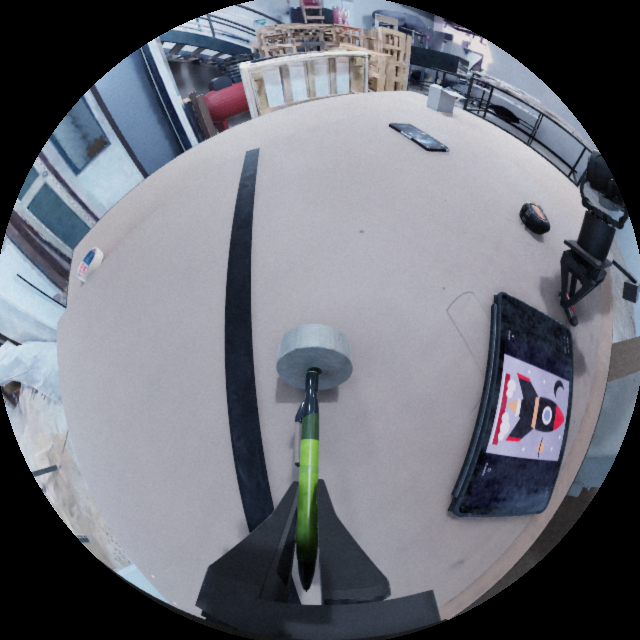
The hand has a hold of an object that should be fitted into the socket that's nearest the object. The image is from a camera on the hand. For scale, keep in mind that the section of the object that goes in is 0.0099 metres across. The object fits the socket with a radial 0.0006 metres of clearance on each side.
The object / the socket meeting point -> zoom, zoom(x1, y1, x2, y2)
zoom(260, 340, 360, 440)
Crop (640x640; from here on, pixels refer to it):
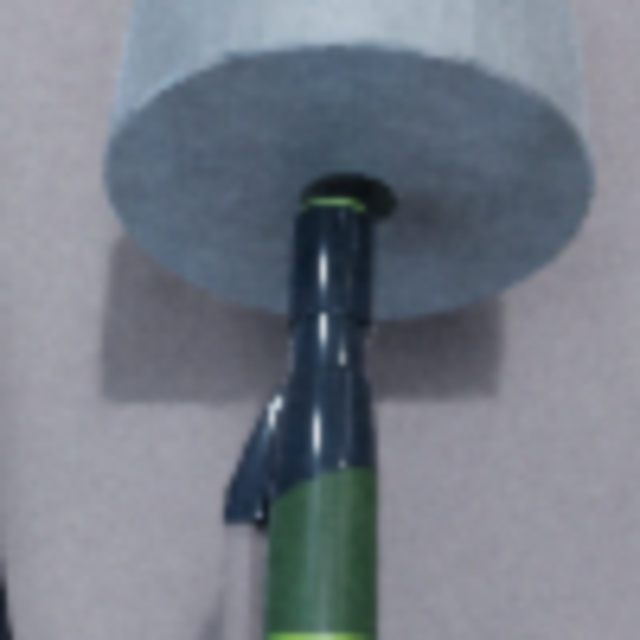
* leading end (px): x=334, y=211
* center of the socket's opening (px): x=348, y=201
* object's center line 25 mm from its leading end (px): x=327, y=406
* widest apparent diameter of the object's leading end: 70 px
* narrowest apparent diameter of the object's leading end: 37 px
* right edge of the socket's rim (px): x=396, y=203
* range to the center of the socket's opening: 16.6 cm
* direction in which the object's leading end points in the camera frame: [0.01, -0.69, 0.72]
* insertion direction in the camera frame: [0.01, -0.68, 0.74]
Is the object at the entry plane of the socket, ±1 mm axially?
yes
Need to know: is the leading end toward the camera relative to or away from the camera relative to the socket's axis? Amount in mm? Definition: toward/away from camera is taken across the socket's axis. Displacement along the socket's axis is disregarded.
2 mm away
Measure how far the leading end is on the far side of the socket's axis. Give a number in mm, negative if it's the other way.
+2
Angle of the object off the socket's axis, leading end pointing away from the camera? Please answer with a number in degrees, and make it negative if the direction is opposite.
-1
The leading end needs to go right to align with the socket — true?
yes
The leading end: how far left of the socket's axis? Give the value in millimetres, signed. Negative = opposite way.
+2
